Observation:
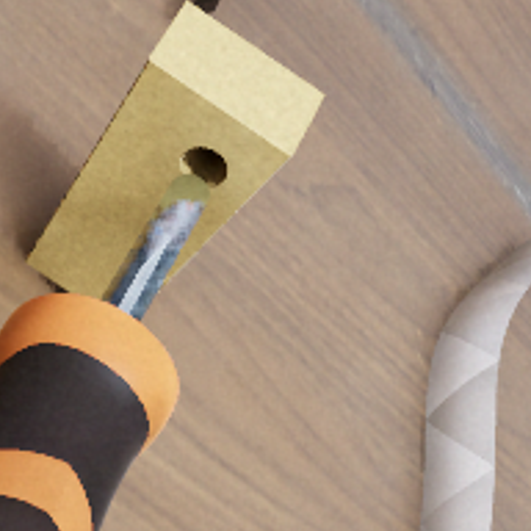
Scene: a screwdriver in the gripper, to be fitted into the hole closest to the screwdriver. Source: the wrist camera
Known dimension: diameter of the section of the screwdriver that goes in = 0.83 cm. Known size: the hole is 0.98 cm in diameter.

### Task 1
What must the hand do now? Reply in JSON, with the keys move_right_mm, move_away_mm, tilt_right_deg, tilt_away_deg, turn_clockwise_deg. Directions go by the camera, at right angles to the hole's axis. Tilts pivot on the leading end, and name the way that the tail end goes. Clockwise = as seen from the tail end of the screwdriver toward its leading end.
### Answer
{"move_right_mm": -0.1, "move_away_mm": -2.0, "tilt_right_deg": 0, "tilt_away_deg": 7, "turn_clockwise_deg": 0}
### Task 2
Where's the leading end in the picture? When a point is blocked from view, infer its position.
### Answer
[189, 192]
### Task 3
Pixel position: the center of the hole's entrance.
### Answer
[203, 167]
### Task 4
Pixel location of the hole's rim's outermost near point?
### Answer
[213, 150]
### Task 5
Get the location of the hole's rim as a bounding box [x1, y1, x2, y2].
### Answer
[180, 147, 227, 187]
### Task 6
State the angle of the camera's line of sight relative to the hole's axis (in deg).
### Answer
44 deg
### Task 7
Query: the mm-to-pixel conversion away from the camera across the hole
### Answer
4.0
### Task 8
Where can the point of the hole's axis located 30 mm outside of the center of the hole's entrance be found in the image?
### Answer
[141, 274]
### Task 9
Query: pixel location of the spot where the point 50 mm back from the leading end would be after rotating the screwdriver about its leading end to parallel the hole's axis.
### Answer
[79, 381]
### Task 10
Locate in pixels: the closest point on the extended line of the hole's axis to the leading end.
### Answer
[193, 185]
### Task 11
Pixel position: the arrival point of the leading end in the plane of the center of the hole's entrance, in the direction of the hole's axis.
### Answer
[199, 174]
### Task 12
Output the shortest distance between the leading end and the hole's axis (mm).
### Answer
2.0 mm
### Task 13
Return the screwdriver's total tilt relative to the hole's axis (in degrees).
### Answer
7 deg
